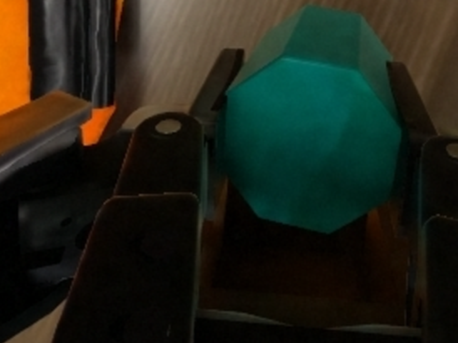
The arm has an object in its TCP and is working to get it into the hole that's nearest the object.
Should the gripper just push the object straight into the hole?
Not yet. Tilt the object's rear end 3° to the left and 7° further from the camera, pivoting on its leading end. Turn it 7° anticlockwise, as seen from its rear end. Shift the object 0.0048 m nearer to the camera. Then push it straight in.
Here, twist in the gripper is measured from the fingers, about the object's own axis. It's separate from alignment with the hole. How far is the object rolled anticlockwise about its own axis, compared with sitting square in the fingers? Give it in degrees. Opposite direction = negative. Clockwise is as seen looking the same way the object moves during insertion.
-6
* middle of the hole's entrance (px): (298, 223)
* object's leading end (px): (305, 169)
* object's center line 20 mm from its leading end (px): (317, 97)
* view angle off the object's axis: 55°
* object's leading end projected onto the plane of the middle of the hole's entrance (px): (301, 212)
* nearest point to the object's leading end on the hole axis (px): (302, 179)
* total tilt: 8°
